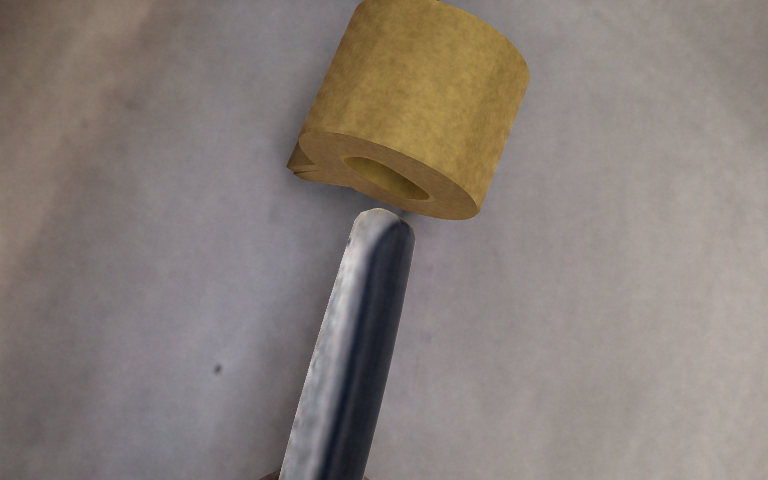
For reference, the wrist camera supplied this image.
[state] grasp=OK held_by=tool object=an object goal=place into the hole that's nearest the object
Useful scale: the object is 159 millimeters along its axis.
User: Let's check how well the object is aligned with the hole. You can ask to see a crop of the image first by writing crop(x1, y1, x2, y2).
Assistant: crop(210, 20, 630, 440)
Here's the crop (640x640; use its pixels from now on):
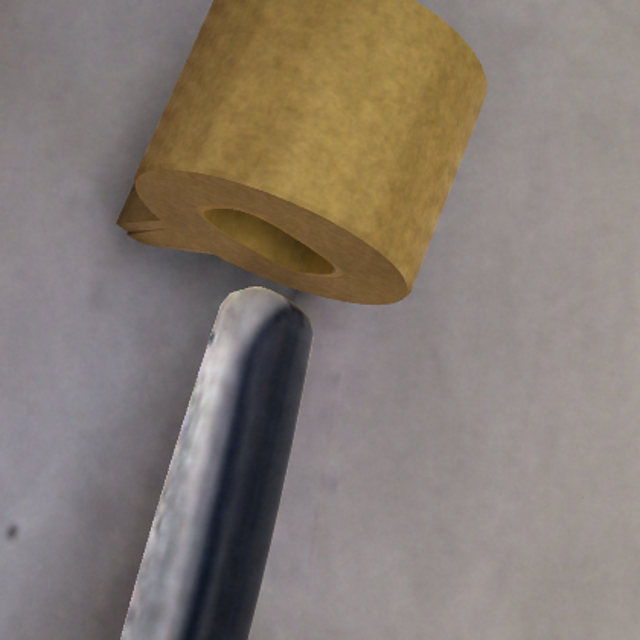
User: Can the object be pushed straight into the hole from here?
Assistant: No. Swing the object's back end 7° left and 9° away from the camera, pivoting on its leading end. Shift the object 3.1 mm left. Then guide it straight in.
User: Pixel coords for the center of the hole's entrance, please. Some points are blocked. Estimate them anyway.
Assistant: [269, 242]
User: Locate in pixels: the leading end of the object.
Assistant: [274, 296]
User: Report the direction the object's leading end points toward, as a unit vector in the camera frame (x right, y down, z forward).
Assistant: [0.24, -0.91, 0.33]
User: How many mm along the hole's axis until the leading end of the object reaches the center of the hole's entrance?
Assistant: 6.3 mm
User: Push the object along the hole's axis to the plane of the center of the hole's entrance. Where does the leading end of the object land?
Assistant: [292, 251]
